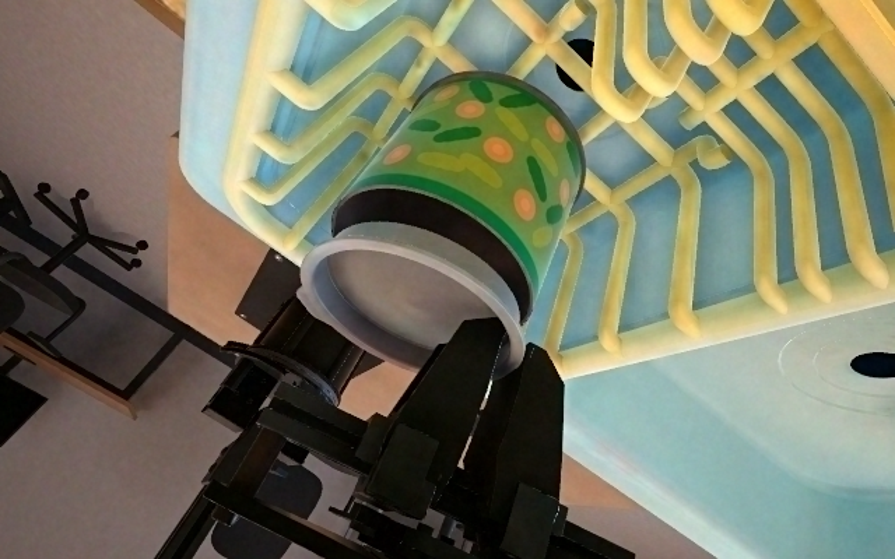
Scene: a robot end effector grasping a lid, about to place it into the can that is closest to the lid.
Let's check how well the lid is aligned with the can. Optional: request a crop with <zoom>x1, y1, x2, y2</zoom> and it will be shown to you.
<zoom>230, 120, 580, 470</zoom>
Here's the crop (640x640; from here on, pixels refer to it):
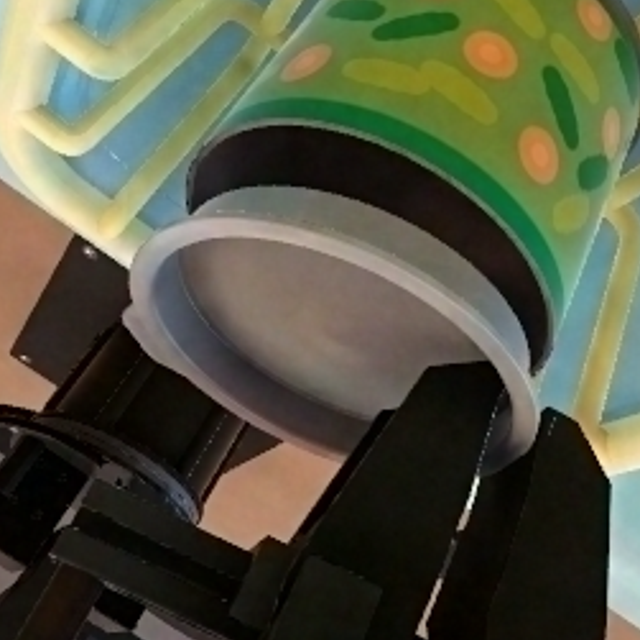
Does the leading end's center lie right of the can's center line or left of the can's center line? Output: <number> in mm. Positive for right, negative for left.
2
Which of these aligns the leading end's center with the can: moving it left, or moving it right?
left
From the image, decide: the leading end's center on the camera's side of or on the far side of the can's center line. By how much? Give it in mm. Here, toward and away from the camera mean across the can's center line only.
far side, 4 mm
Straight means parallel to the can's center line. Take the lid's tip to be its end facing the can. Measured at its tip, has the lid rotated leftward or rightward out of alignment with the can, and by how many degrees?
Leftward, 4°
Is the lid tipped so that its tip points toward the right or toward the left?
Its tip points toward the left.
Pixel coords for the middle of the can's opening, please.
(361, 278)
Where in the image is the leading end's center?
(349, 319)
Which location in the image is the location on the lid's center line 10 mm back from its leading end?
(326, 370)
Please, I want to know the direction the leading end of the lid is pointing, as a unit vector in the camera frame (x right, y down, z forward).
[0.33, -0.76, 0.56]
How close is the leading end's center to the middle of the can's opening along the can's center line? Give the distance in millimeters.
5 mm
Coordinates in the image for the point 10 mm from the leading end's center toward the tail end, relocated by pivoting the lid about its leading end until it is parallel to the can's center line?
(322, 368)
